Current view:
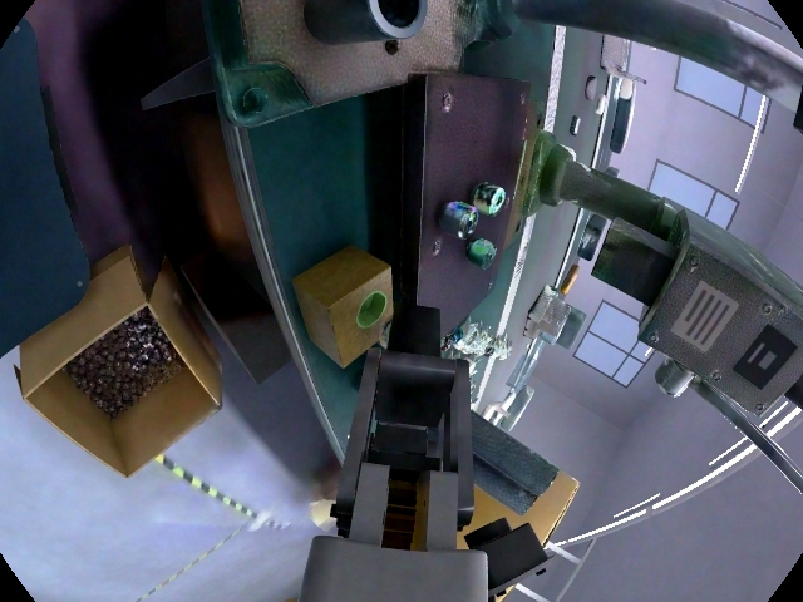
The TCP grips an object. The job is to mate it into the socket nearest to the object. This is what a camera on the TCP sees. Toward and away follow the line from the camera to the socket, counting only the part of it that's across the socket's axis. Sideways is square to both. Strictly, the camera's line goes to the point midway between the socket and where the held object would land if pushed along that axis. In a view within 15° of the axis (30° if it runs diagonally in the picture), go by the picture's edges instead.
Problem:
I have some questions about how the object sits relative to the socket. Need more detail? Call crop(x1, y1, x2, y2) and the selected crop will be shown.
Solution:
crop(310, 260, 440, 390)
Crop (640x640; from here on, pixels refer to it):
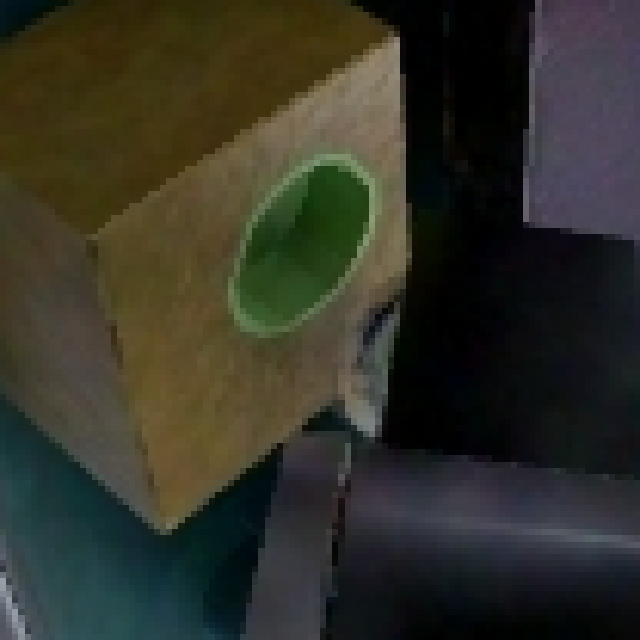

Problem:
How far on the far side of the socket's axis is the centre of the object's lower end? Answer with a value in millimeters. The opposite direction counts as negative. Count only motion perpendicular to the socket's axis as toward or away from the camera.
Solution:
4

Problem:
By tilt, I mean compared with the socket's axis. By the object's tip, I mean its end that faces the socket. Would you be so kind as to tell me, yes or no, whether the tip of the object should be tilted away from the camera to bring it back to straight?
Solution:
Yes
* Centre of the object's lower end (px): (366, 327)
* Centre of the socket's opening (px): (305, 246)
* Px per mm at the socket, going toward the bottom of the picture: 8.9
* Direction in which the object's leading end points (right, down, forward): [-0.78, -0.45, 0.44]
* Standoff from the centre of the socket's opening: 10 mm
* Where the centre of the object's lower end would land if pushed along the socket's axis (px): (303, 283)
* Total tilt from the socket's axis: 4°
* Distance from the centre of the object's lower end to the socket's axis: 5 mm
